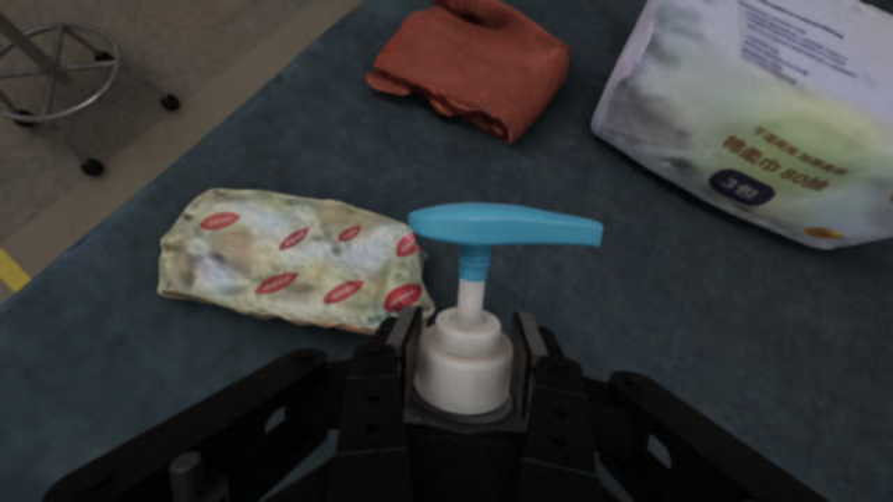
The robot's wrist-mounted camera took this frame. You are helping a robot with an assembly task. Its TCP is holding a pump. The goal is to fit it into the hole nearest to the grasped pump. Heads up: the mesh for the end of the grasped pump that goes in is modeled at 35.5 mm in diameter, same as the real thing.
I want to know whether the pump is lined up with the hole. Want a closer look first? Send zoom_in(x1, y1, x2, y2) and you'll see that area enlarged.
zoom_in(250, 102, 650, 502)
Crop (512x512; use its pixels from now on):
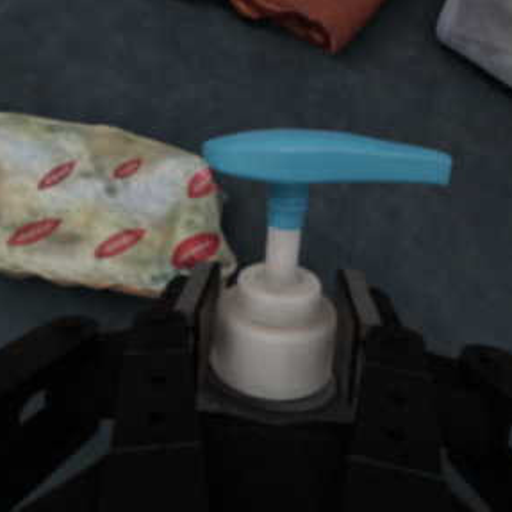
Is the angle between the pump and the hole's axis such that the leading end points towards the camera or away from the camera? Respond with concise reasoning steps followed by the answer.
If it were straight, the pump would be seen about 61° from end-on
It's seen about 57° from end-on
Its back end leans 61 - 57 = 4° towards the camera, so its leading end points away from the camera
Answer: Away
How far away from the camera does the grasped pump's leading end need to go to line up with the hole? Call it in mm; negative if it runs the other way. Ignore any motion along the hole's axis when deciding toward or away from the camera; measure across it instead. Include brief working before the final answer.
Leading end at (271, 360), hole at (266, 365)
Gap along the axis ≈ 5.3 mm
Pushed straight in, it lands at (267, 376)
Its miss has a component of 10.6 px towards the camera
Scale that way ≈ 1.72 px/mm
Offset = 10.6 / 1.72 = 6.2 mm
Answer: 6.2
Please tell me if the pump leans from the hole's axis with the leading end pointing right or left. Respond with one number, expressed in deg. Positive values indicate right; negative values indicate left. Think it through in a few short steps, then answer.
Leading end at (271, 360)
50 mm back along its center line: (287, 200)
If it were straight, that would be at (309, 200)
The difference has a component of 21.1 px left
At about 3.64 px/mm, that's 21.1 / 3.64 = 5.8 mm
Its back end leans asin(5.8 / 50) = 7° that way, so its leading end points right
Answer: 7
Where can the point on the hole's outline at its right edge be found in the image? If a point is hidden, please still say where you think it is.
(323, 381)
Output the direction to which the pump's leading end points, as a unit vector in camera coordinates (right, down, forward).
[-0.08, 0.96, 0.26]
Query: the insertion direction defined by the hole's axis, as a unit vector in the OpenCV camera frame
[-0.20, 0.96, 0.20]
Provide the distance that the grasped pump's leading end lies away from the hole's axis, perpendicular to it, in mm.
6.3
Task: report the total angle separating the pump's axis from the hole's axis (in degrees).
8
